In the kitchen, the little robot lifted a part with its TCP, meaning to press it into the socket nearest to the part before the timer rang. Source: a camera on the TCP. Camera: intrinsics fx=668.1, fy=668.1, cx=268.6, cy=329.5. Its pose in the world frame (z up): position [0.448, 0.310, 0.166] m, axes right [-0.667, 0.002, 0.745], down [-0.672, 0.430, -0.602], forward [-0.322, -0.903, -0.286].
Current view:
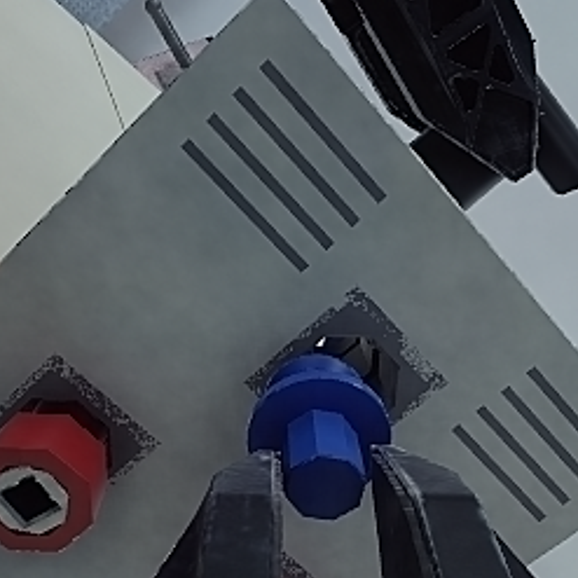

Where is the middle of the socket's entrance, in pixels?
(342, 383)
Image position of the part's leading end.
(313, 395)
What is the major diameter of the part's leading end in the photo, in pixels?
95 px
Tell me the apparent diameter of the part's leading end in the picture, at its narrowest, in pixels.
84 px
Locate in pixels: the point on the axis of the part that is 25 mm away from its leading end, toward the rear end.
(323, 476)
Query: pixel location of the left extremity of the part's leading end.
(267, 404)
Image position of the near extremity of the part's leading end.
(304, 352)
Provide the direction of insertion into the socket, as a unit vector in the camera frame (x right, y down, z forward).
[-0.01, -0.36, 0.93]
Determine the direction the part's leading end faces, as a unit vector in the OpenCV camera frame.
[0.00, -0.38, 0.92]
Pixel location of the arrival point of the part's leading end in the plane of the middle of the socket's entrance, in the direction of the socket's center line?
(310, 377)
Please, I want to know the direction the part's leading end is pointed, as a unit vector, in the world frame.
[-0.04, -1.00, -0.03]
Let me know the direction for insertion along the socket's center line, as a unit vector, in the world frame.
[-0.05, -1.00, -0.06]
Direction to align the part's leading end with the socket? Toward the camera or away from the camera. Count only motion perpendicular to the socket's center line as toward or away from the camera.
Away
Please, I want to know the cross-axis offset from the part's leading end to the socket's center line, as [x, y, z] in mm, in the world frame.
[-5.2, 0.0, 3.6]
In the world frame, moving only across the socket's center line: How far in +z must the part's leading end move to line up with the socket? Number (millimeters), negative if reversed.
+4
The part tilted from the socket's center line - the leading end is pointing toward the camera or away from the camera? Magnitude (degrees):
Toward, 1°
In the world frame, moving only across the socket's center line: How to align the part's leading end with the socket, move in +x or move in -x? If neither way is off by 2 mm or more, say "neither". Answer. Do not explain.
-x
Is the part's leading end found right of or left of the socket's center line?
Left
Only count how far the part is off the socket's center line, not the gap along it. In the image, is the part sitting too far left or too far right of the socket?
Left
